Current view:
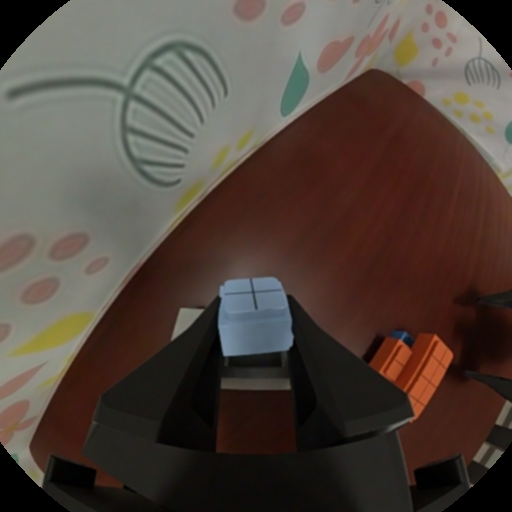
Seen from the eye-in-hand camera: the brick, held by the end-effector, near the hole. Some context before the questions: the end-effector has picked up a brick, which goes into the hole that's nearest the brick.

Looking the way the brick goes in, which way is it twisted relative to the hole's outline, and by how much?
Counterclockwise, 8°
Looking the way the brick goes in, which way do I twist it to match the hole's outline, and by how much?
Clockwise, 8°
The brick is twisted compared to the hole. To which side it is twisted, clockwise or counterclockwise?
Counterclockwise
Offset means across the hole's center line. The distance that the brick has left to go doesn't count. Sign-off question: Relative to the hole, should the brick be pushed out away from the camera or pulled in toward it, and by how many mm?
Out away from the camera, 2.9 mm
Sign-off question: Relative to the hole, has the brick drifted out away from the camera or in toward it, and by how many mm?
In toward the camera, 2.9 mm
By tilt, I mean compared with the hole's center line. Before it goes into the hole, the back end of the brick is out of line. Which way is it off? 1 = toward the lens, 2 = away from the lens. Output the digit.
2
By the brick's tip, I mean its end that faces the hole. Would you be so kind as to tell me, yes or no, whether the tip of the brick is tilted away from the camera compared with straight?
No
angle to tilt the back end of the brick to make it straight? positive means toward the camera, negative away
+15°
